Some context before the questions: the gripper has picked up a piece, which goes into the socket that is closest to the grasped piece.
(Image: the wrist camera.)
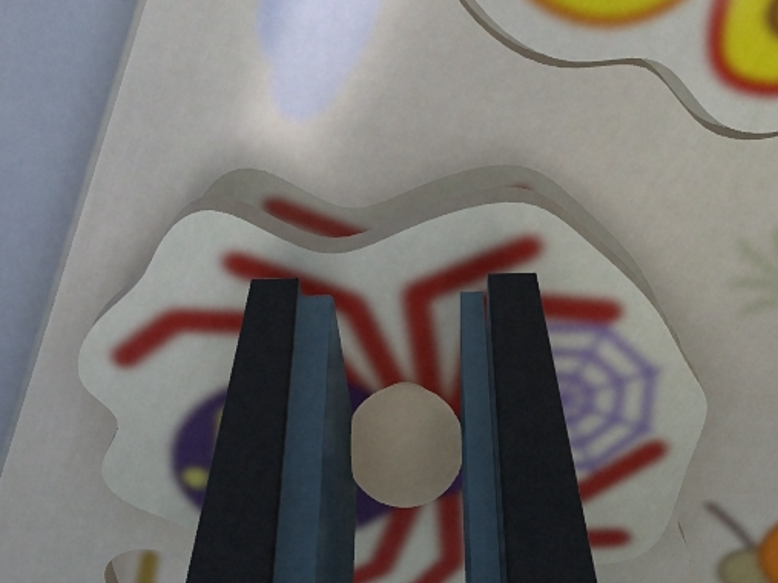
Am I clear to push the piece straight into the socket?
Not yet. Shift the piece 0.7 mm right and 3.4 mm away from the camera. Then push it straight in.
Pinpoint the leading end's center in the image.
(388, 415)
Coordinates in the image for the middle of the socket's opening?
(398, 372)
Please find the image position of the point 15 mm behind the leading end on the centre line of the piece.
(383, 511)
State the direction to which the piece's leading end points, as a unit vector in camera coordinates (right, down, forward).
[0.04, -0.46, 0.89]
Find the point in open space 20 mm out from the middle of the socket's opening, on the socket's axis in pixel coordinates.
(390, 481)
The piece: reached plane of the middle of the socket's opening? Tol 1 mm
No
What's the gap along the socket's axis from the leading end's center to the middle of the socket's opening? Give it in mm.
13.1 mm
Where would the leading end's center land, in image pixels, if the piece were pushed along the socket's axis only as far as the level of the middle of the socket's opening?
(393, 349)
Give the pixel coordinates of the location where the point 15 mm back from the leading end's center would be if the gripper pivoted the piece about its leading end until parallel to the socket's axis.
(381, 510)
